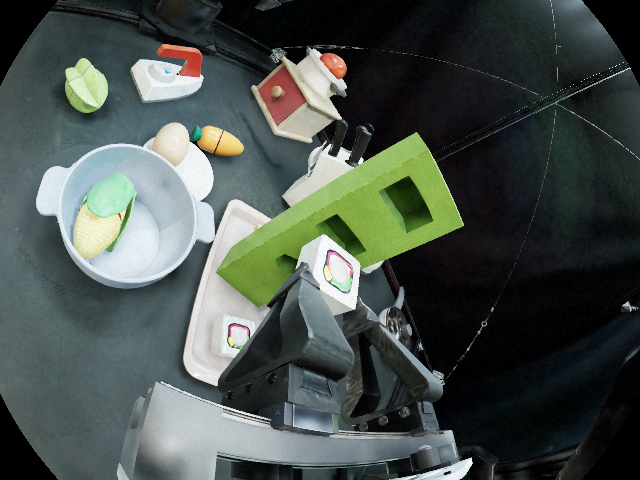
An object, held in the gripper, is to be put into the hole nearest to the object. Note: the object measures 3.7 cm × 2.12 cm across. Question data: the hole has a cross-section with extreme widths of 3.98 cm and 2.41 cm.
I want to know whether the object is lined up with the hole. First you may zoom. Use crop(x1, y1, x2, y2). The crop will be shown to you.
crop(260, 180, 410, 330)
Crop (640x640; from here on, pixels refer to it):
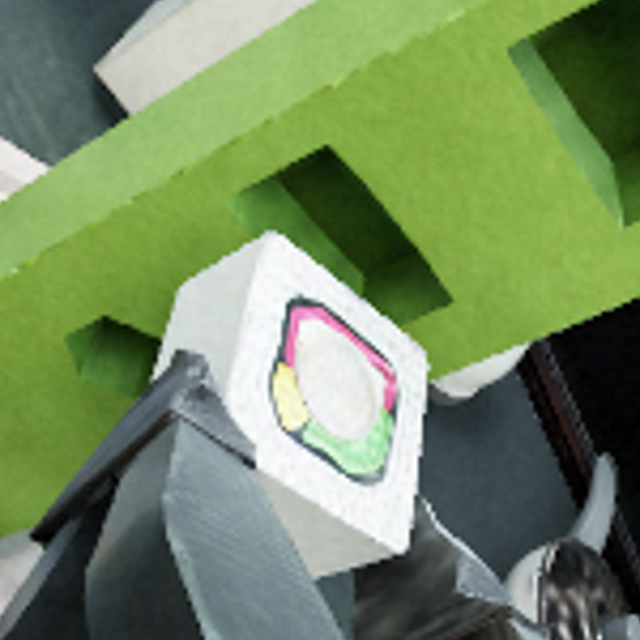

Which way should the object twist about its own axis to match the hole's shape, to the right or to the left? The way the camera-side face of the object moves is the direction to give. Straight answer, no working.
Right

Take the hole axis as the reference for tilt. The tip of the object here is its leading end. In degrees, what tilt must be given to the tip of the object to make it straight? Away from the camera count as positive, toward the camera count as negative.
+8°

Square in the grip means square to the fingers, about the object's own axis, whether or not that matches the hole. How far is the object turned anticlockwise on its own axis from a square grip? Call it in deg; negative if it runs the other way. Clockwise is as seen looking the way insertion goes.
1

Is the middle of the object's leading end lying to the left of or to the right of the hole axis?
Left

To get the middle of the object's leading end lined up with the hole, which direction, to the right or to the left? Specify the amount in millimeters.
3.5 mm right

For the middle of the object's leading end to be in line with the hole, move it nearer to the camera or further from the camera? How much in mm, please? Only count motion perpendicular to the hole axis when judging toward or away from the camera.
3.1 mm further

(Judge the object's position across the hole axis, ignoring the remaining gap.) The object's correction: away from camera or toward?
Away from the camera.

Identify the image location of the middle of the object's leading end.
(308, 315)

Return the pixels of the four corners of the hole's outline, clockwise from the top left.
(219, 202), (331, 141), (459, 300), (350, 347)

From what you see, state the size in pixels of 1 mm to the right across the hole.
5.7

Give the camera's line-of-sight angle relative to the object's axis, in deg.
51

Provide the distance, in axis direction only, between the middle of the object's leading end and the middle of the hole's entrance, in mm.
20.7

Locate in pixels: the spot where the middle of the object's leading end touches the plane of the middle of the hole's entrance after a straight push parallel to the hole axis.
(324, 235)

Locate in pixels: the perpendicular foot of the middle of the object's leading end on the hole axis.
(327, 333)

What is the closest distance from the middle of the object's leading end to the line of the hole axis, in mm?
4.7
